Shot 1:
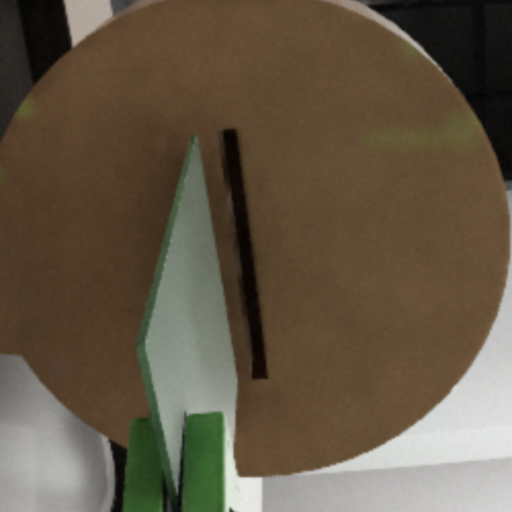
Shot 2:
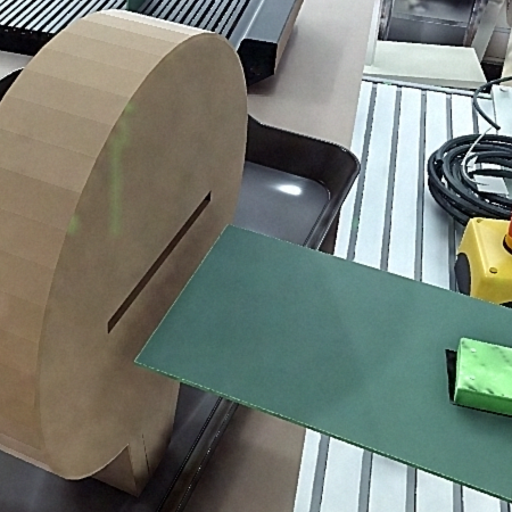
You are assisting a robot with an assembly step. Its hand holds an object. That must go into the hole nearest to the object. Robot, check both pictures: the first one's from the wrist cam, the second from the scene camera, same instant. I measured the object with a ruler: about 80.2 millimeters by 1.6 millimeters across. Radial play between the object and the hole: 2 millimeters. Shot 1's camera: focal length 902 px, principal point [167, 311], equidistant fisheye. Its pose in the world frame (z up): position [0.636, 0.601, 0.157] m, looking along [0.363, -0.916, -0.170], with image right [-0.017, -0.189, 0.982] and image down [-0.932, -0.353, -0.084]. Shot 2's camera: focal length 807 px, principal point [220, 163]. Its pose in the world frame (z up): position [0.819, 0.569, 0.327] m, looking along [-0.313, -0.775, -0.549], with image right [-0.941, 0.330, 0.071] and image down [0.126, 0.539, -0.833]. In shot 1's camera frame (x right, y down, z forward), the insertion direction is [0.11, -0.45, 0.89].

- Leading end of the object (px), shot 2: [185, 286]
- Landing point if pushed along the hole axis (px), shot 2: [158, 277]

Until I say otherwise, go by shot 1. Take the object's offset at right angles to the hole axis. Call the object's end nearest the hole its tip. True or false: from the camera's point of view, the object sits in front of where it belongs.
True

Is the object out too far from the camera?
No
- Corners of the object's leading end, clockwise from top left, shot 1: [191, 134], [197, 133], [237, 380], [232, 380]
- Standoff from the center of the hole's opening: 11 mm
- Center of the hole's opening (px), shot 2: [164, 254]
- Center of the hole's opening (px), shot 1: [244, 261]
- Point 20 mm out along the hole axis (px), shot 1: [241, 289]

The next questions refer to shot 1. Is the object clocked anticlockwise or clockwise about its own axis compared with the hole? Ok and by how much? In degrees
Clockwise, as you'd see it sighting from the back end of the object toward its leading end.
Anticlockwise, 1°

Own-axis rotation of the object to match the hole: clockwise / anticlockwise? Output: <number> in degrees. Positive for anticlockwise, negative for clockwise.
-1
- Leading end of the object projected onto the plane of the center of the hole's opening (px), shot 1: [218, 249]
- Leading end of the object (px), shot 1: [216, 264]

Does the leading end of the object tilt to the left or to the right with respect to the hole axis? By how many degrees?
Left, 1°
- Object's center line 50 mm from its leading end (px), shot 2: [316, 330]
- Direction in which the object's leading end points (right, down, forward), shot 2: [-0.92, -0.25, 0.30]
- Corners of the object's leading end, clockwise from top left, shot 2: [227, 223], [227, 226], [134, 364], [133, 361]

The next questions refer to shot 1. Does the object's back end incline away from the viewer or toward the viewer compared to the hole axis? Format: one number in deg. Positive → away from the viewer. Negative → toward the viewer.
0
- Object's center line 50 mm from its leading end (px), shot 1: [206, 347]

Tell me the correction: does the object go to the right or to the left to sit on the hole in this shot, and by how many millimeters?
To the right, 8 millimeters

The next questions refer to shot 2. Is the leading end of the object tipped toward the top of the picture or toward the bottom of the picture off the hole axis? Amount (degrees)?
Down, 1°
